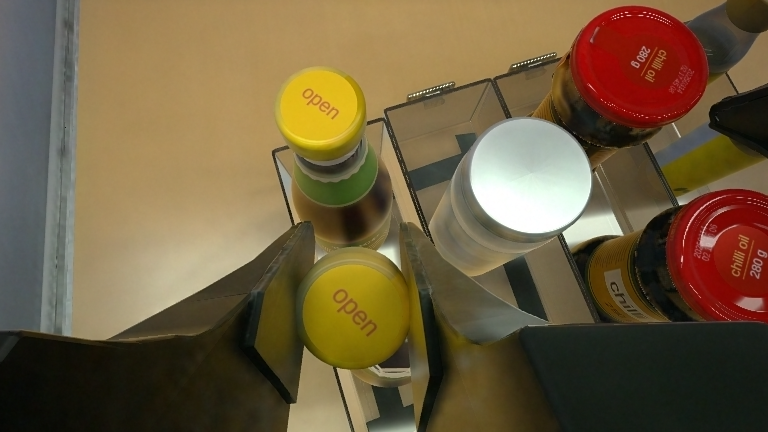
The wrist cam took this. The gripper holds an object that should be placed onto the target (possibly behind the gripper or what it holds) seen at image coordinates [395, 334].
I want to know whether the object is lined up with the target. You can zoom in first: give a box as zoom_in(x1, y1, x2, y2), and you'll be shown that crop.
zoom_in(210, 160, 480, 430)
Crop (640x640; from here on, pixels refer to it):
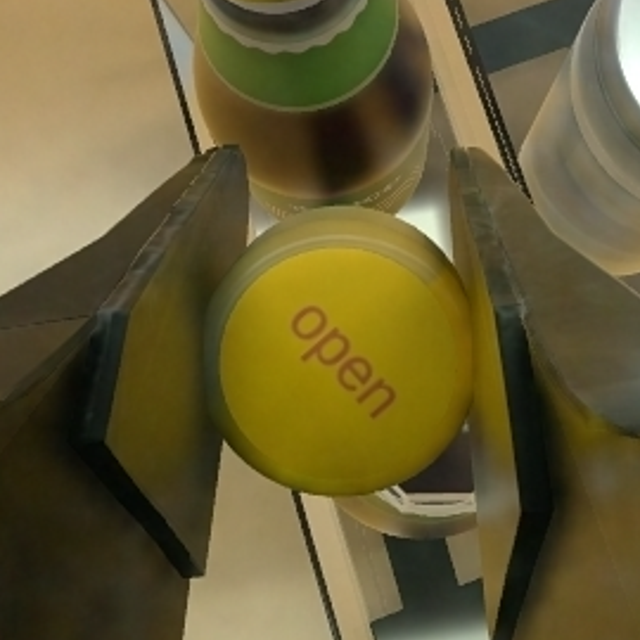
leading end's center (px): (343, 333)
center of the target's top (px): (440, 412)
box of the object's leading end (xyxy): [213, 204, 473, 460]
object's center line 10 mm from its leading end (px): (339, 356)
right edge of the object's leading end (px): (473, 333)
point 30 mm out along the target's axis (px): (451, 419)
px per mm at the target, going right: 7.5
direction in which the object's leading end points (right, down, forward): [-0.02, -0.08, 1.00]
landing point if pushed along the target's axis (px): (346, 337)
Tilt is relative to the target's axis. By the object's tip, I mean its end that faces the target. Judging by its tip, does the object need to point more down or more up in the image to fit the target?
down
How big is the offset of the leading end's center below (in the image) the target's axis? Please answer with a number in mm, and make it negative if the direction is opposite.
-9.8
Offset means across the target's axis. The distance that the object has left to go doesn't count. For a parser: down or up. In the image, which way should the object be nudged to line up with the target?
down
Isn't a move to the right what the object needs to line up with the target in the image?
Yes
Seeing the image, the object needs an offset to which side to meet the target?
The right
